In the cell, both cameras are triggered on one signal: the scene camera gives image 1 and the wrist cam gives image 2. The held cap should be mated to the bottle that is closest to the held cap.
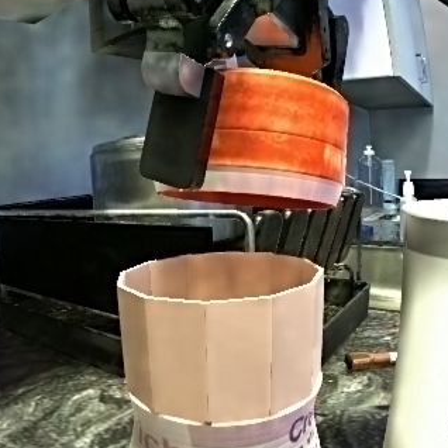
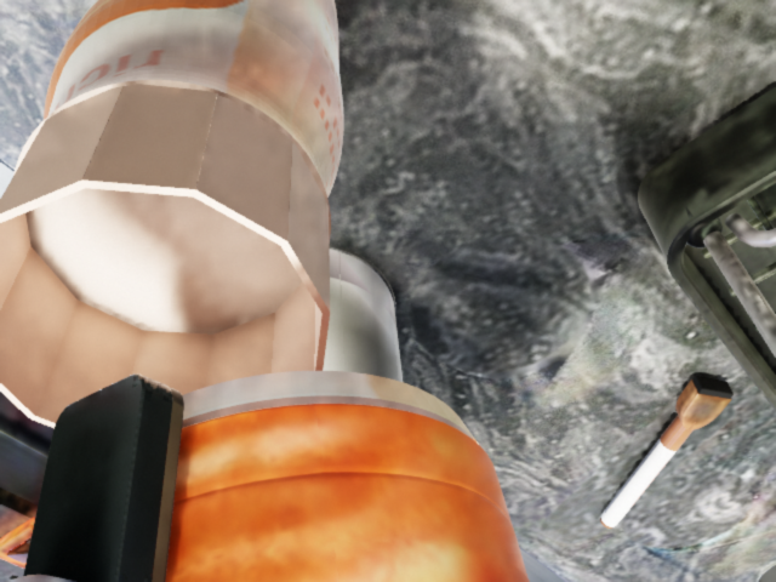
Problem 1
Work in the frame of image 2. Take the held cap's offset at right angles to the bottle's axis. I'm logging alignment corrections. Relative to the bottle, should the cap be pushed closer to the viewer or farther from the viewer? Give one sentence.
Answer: It should be pushed closer to the viewer.
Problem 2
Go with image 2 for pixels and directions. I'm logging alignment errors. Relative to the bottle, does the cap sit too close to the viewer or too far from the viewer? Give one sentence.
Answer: It sits too far from the viewer.
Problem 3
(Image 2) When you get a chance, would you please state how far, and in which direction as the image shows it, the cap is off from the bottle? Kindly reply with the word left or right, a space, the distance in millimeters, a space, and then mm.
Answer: right 27.1 mm
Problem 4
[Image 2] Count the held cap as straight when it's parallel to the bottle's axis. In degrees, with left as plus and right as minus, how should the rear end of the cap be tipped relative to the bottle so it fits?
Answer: +8°
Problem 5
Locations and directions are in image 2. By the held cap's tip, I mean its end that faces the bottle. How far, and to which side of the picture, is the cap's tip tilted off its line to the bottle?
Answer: 8° to the left
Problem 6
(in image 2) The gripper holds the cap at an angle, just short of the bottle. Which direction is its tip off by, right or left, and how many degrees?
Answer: Left, 8 degrees
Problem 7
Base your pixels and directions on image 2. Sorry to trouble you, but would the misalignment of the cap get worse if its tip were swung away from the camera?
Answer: No
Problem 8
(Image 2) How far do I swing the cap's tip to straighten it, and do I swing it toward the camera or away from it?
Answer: 8°, away from the camera
